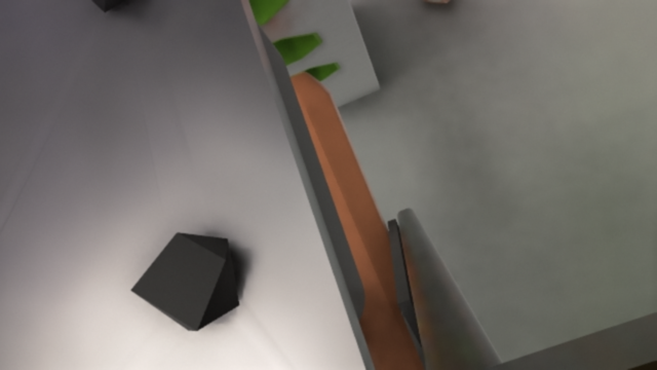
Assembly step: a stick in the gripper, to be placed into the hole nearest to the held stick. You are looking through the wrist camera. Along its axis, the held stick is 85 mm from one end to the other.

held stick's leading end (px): [281, 80]
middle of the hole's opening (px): [274, 57]
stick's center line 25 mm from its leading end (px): [326, 186]
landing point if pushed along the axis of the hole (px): [270, 54]
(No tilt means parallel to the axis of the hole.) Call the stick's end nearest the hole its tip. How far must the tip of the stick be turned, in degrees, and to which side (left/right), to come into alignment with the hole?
2 degrees, right
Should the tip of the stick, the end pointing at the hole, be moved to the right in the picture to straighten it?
Yes
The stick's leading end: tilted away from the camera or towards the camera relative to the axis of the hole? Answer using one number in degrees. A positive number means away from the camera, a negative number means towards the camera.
-14
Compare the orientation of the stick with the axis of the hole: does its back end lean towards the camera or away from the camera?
away
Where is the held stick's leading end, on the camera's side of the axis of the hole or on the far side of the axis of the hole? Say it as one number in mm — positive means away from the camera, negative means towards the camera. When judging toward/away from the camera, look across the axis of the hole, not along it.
-3.6
